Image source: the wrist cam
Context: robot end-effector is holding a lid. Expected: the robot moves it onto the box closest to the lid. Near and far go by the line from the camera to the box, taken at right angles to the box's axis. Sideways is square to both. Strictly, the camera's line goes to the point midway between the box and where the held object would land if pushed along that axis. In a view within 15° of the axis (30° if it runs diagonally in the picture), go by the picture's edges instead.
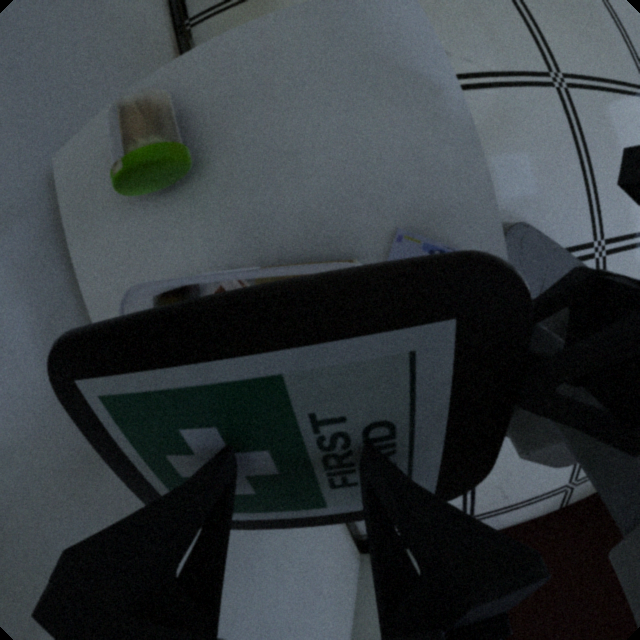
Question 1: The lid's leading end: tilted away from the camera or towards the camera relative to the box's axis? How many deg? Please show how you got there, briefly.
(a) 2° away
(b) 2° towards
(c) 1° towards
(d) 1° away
Leading end at (285, 447)
10 mm back along its center line: (284, 467)
If it were straight, that would be at (279, 464)
The difference has a component of 0.8 px away from the camera
At about 1.83 px/mm, that's 0.8 / 1.83 = 0.4 mm
Its back end leans asin(0.4 / 10) = 2° that way, so its leading end points towards the camera
=> b
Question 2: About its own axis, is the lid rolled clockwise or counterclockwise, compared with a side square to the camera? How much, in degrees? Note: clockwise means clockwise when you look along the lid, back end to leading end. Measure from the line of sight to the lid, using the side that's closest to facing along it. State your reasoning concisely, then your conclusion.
Across its leading end, its midline runs from (107, 452) to (509, 399)
Square to the camera, that would run from (83, 413) to (490, 442)
So it's rolled about 16° counterclockwise
=> Counterclockwise, 16°
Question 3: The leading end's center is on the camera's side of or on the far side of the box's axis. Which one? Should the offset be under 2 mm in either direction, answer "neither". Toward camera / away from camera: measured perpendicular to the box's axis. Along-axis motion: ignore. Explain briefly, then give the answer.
Leading end at (285, 447), box at (240, 378)
Gap along the axis ≈ 62.7 mm
Pushed straight on, it lands at (312, 373)
Its miss has a component of 40.8 px towards the camera
Scale that way ≈ 1.42 px/mm
Offset = 40.8 / 1.42 = 28.7 mm
=> Camera's side
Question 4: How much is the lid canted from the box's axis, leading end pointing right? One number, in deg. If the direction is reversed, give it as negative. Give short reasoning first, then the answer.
Leading end at (285, 447)
10 mm back along its center line: (284, 467)
If it were straight, that would be at (279, 464)
The difference has a component of 6.3 px right
At about 2.7 px/mm, that's 6.3 / 2.7 = 2.3 mm
Its back end leans asin(2.3 / 10) = 13° that way, so its leading end points left
=> -13
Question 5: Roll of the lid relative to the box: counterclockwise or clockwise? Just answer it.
Counterclockwise
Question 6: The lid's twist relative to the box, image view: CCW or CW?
CCW
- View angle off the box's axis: 37°
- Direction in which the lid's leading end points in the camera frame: [-0.04, -0.45, 0.89]
